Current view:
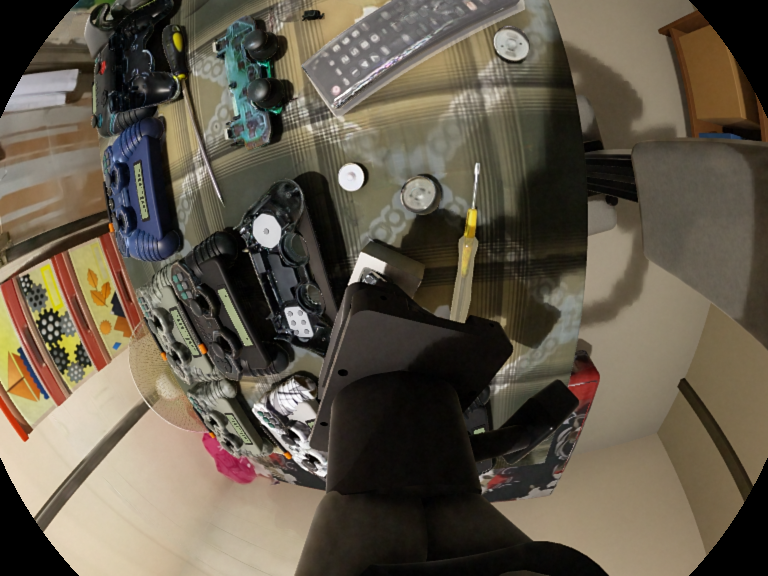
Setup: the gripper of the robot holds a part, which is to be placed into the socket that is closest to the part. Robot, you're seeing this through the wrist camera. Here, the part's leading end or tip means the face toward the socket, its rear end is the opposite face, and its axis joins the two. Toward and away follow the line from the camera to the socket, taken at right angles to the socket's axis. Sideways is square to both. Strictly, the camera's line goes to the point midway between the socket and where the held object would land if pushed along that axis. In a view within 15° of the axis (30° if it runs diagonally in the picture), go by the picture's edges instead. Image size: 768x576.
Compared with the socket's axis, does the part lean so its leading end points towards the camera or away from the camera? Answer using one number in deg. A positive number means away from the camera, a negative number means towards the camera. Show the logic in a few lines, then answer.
If it were straight, the part would be seen about 26° from end-on
It's seen about 26° from end-on
Its rear end leans 26 - 26 = 0°
Answer: 0
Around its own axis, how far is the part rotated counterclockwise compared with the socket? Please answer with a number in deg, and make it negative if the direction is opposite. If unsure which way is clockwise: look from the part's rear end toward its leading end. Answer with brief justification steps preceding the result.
Across its leading end, its midline runs from (367, 274) to (388, 290)
Matched to the socket, that would run from (365, 277) to (389, 288)
So it's rolled about 14° clockwise
Answer: -14
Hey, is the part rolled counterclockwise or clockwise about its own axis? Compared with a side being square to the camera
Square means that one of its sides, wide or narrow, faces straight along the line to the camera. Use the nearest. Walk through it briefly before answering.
Across its leading end, its midline runs from (367, 274) to (388, 290)
Square to the camera, that would run from (366, 276) to (389, 289)
So it's rolled about 9° clockwise
Answer: clockwise
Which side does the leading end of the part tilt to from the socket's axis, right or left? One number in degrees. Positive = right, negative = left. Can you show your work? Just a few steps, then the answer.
Leading end at (377, 282)
10 mm back along its center line: (374, 288)
If it were straight, that would be at (374, 288)
The difference has a component of 0.0 px left
At about 1.45 px/mm, that's 0.0 / 1.45 = 0.0 mm
Its rear end leans asin(0.0 / 10) = 0° that way
Answer: 0
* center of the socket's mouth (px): (375, 281)
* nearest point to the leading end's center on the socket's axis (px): (375, 281)
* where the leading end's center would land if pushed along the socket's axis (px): (377, 282)
